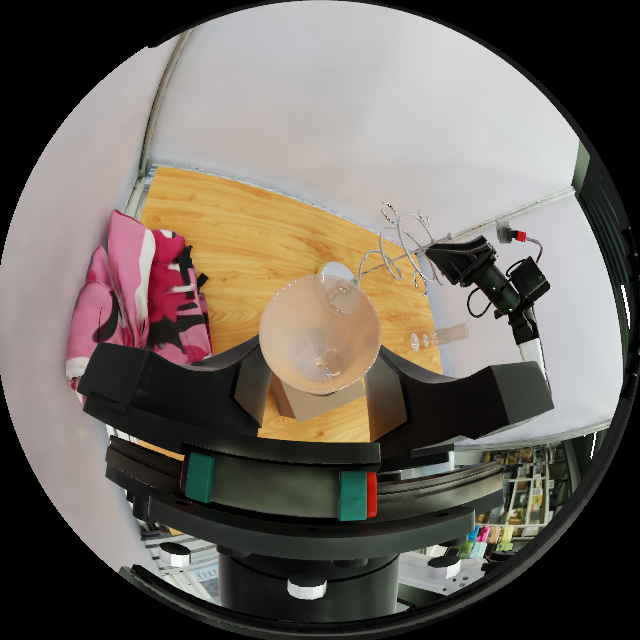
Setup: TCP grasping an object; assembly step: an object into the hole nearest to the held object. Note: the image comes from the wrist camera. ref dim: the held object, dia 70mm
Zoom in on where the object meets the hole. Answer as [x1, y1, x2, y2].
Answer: [260, 290, 370, 400]
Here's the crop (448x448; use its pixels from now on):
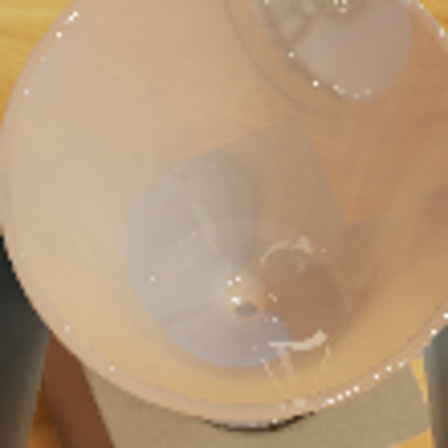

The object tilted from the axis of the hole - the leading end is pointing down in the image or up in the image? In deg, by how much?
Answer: Down, 0.2°

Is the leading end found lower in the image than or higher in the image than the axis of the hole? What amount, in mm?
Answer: Higher, 3.1 mm

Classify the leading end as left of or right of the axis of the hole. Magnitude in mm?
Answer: Left, 2.2 mm

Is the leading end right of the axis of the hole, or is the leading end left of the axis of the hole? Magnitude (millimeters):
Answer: Left, 2.2 mm
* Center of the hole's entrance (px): [251, 335]
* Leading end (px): [245, 321]
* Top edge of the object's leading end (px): [245, 217]
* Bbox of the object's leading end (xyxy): [140, 218, 350, 425]
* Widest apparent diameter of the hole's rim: 198 px
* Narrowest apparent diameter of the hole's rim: 195 px
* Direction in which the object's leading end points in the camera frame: [0.00, 0.30, 0.96]

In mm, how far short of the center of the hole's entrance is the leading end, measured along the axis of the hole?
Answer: Can't tell exactly when looking along the axis: probably 3 to 37 mm. A look from the side would help.
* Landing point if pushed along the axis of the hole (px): [245, 326]
